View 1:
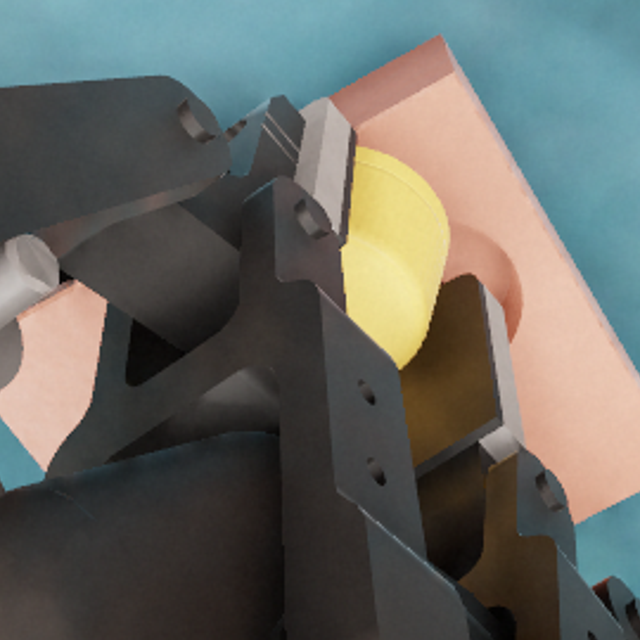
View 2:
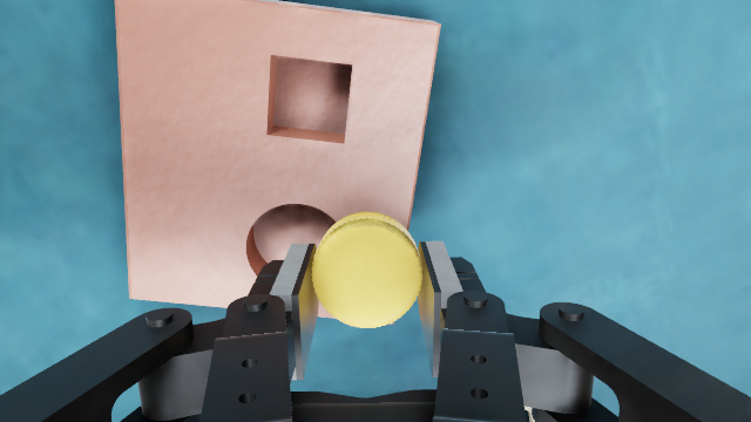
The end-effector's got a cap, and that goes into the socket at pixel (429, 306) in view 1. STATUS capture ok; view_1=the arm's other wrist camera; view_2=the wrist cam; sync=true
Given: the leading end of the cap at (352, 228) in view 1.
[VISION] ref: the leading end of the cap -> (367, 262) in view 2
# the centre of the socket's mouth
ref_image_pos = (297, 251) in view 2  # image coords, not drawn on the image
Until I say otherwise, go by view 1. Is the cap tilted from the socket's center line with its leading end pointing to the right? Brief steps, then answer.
Leading end at (352, 228)
10 mm back along its center line: (338, 267)
If it were straight, that would be at (354, 257)
The difference has a component of 17.4 px to the left
At about 6.74 px/mm, that's 17.4 / 6.74 = 2.6 mm
Its back end leans asin(2.6 / 10) = 15° that way, so its leading end points to the right
=> yes
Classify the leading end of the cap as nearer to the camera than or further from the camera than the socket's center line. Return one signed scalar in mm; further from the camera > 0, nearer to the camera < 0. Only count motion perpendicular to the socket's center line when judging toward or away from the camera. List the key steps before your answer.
View 1: leading end at (352, 228), socket at (429, 306)
View 2: leading end at (367, 262), socket at (297, 251)
Let g be the gap along the axis, d the offset away from view 1's camera, and s the offset to the right in view 1
s ≈ -10.6 mm
In view 1 it looks -13.9 mm out along the axis: 0.49 g + 0.87 d + 0.05 s = -13.9
In view 2 it looks -2.1 mm out along the axis: 0.45 g - 0.2 d + 0.87 s = -2.1
Solving: g = 7.2 mm, d = -19.4 mm
=> -19.4
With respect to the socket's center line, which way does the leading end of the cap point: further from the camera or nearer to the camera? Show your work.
Leading end at (352, 228)
10 mm back along its center line: (338, 267)
If it were straight, that would be at (354, 257)
The difference has a component of 9.2 px further from the camera
At about 6.09 px/mm, that's 9.2 / 6.09 = 1.5 mm
Its back end leans asin(1.5 / 10) = 9° that way, so its leading end points nearer to the camera
=> nearer
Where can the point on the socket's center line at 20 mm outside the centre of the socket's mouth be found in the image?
(441, 371)
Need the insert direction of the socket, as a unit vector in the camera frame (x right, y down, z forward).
[-0.07, -0.30, 0.95]
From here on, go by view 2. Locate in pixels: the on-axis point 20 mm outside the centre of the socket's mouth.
(288, 282)
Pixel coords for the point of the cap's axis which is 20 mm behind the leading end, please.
(367, 274)
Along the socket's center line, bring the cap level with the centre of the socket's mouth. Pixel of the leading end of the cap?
(367, 251)
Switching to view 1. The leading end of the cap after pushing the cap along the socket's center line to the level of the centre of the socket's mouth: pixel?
(351, 210)
